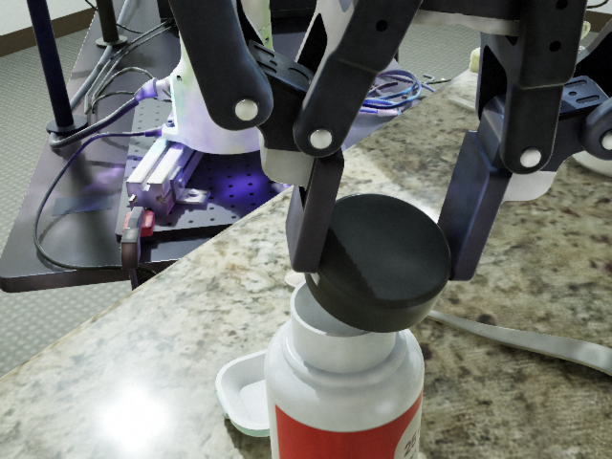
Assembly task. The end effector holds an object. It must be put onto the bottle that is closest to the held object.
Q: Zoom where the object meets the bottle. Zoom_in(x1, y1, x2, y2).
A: zoom_in(240, 100, 550, 410)
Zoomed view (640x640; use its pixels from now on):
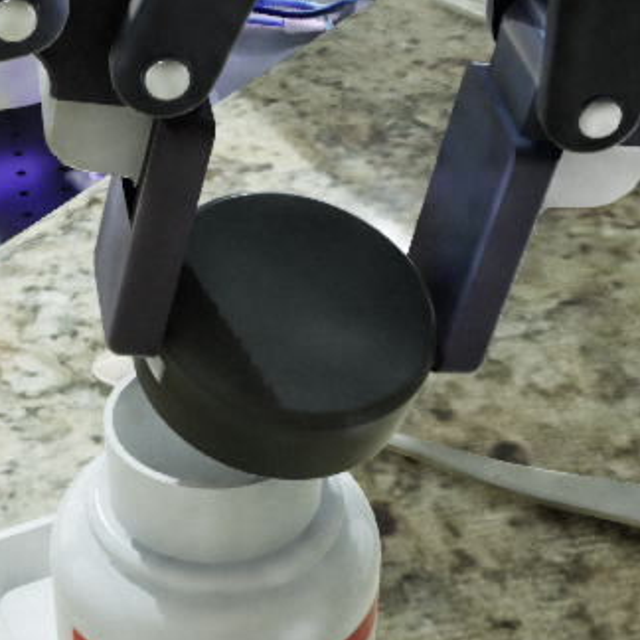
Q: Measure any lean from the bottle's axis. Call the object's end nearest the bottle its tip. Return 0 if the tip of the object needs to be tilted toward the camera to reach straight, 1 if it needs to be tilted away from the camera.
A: 0
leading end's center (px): (270, 359)
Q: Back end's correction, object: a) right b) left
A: b
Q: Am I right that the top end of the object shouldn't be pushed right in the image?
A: Yes
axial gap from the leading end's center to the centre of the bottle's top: 9.3 mm
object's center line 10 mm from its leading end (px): (288, 316)
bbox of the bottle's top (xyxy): [104, 349, 322, 488]
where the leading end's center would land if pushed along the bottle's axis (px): (269, 411)
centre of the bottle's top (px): (212, 414)
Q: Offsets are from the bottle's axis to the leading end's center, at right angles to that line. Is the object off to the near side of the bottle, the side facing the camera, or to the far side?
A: far
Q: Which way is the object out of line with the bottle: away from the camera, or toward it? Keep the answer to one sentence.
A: It is out of line away from the camera.
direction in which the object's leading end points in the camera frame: [-0.17, 0.63, 0.75]
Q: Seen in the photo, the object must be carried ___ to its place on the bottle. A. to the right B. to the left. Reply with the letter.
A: B
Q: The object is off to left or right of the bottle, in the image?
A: Right
